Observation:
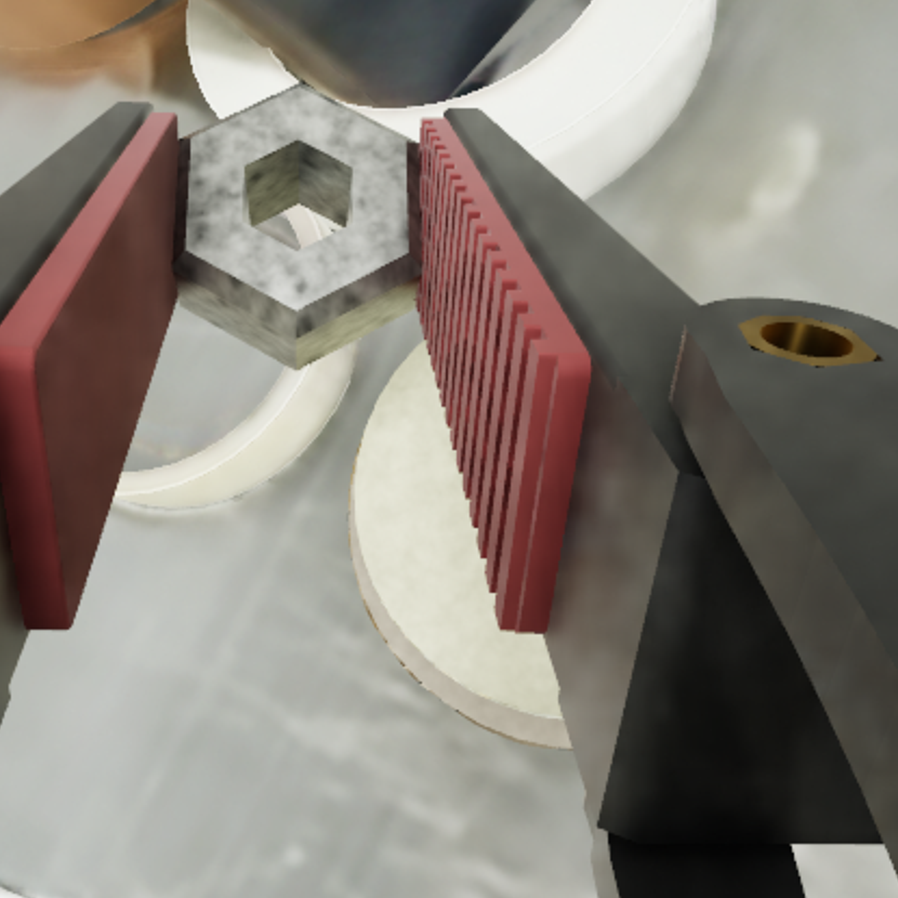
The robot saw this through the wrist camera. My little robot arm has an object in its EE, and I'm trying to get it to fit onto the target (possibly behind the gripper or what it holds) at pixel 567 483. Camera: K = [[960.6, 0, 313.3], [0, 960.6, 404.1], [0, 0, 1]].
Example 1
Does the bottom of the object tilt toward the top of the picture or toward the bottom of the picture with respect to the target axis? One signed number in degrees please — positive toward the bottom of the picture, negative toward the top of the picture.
0

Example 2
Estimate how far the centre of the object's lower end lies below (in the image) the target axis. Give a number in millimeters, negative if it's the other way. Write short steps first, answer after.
Bottom at (298, 253), target at (567, 483)
Gap along the axis ≈ 36.3 mm
Pushed straight on, it lands at (371, 346)
Its miss has a component of 154.5 px toward the top of the picture
Scale that way ≈ 6.0 px/mm
Offset = 154.5 / 6.0 = 25.8 mm
Answer: -25.8

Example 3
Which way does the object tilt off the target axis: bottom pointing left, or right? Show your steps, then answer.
Bottom at (298, 253)
10 mm back along its center line: (297, 216)
If it were straight, that would be at (271, 219)
The difference has a component of 25.6 px right
At about 7.64 px/mm, that's 25.6 / 7.64 = 3.4 mm
Its upper end leans asin(3.4 / 10) = 20° that way, so its bottom points left
Answer: left

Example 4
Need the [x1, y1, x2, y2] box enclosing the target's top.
[353, 278, 816, 718]

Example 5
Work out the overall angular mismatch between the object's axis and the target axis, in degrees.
20°
